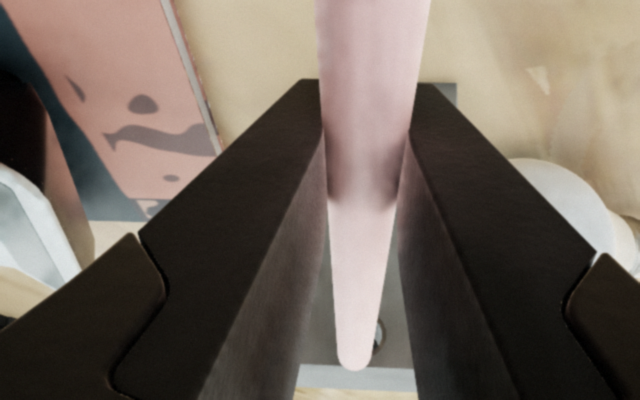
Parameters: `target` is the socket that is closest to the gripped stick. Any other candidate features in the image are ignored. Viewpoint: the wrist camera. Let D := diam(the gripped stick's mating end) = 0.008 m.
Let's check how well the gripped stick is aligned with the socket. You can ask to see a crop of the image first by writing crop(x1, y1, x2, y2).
crop(290, 280, 410, 400)
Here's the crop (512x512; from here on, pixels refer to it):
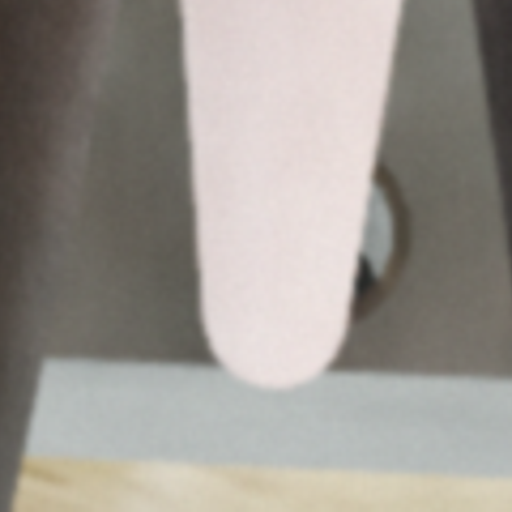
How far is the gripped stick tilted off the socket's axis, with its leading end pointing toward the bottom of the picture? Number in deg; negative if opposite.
-0.1
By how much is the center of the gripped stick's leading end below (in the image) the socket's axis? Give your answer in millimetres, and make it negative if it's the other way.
6.8
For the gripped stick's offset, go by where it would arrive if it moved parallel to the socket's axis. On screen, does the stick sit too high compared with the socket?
No
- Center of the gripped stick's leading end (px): (274, 322)
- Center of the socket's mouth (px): (309, 230)
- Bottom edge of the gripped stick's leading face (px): (276, 392)
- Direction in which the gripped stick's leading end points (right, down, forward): [0.03, 0.39, 0.92]
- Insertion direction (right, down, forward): [0.04, 0.39, 0.92]
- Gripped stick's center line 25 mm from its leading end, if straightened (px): (277, 220)
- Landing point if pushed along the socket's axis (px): (274, 346)
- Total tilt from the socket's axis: 0.2°
